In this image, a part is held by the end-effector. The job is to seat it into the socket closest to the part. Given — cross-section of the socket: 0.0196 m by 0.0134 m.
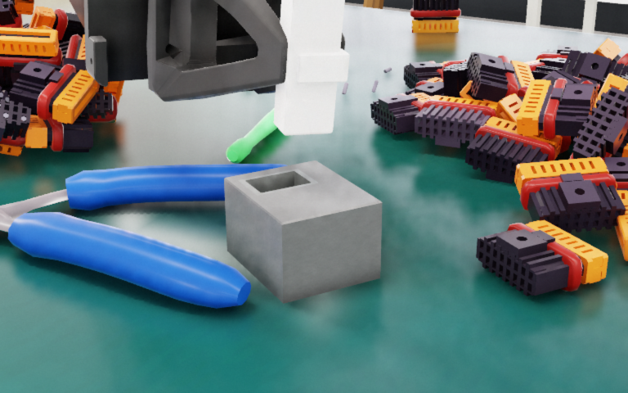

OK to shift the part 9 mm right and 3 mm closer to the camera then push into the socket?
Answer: Not yet. That move goes the wrong way. Swing the part's top 5° left, pivoting on its lower end. Twist it 9° counterclockwise, as seen from its top. Shift the part 9 mm left and 3 mm closer to the camera. Then guide it straight in.

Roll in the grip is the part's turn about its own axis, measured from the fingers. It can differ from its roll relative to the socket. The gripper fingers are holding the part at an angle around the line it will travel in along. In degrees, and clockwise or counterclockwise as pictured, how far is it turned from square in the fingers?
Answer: 8 degrees, clockwise

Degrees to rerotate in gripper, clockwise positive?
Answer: -8°
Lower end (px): (302, 129)
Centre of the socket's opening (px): (278, 181)
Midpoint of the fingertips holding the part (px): (314, 59)
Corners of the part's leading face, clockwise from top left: (273, 124), (321, 122), (332, 134), (283, 136)
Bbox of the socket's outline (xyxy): [244, 170, 311, 192]
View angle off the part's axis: 71°
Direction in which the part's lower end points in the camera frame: [-0.08, 0.92, 0.40]
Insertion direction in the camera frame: [0.01, 0.93, 0.38]
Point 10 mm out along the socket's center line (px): (277, 154)
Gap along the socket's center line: 18 mm
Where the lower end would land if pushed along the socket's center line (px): (303, 178)
